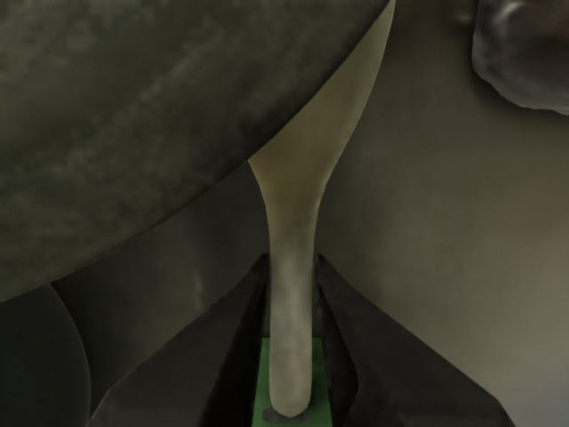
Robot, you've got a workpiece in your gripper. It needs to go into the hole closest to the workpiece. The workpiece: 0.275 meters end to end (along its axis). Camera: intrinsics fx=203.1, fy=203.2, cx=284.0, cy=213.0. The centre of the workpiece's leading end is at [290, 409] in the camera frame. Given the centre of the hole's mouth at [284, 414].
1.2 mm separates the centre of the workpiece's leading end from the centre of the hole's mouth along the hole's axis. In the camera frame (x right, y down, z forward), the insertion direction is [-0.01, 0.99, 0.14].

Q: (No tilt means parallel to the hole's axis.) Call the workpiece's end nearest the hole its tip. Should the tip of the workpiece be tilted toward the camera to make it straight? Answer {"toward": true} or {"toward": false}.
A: {"toward": true}
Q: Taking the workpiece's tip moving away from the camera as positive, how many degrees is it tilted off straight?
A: 6°
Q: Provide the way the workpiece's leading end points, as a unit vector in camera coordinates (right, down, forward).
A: [0.00, 0.97, 0.24]
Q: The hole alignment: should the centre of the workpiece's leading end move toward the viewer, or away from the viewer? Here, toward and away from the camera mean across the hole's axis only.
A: Toward
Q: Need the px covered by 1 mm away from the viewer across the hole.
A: 1.8
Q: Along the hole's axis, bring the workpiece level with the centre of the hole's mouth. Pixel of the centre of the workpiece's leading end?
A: [290, 411]
